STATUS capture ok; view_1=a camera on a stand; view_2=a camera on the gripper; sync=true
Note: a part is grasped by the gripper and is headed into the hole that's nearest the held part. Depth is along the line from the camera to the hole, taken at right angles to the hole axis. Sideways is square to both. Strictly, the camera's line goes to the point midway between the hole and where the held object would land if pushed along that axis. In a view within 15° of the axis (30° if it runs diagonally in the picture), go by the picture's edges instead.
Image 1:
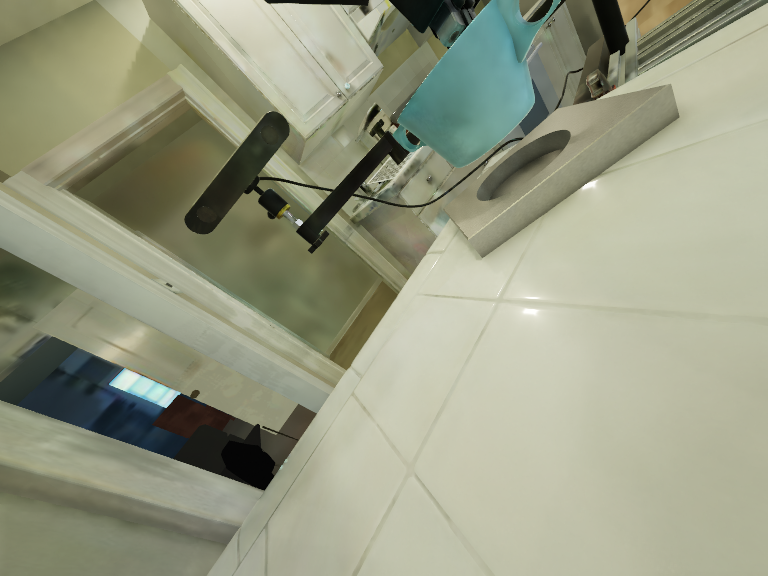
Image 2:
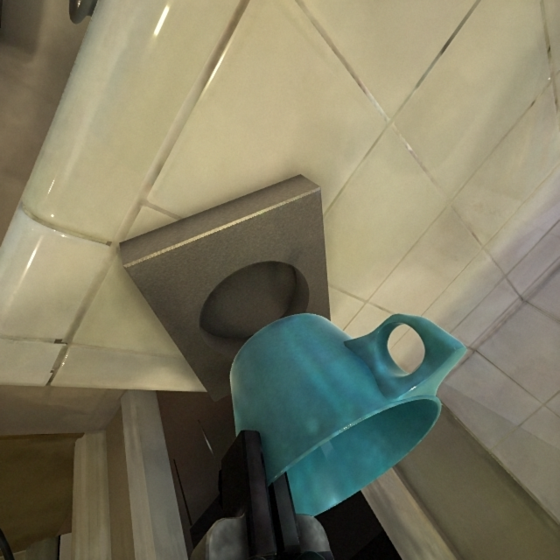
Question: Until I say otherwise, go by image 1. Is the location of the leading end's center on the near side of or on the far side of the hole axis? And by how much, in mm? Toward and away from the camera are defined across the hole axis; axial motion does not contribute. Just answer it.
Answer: Near side, 1.8 mm
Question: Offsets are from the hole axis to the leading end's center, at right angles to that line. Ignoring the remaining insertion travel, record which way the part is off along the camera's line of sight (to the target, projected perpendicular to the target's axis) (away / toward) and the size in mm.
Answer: Toward, 1.8 mm
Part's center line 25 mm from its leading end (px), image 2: (306, 392)
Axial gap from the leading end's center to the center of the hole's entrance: 35.3 mm
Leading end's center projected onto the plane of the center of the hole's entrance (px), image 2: (261, 317)
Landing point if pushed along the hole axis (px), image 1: (512, 171)
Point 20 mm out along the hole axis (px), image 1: (506, 148)
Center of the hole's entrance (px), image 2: (259, 312)
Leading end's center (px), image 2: (285, 356)
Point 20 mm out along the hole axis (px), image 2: (272, 333)
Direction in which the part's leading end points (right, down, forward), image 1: [0.69, 0.64, 0.34]
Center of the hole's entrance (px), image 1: (517, 167)
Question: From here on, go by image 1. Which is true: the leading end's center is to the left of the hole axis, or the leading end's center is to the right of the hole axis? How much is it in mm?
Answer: Left, 4.5 mm
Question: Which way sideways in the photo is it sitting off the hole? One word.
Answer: left
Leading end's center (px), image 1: (492, 137)
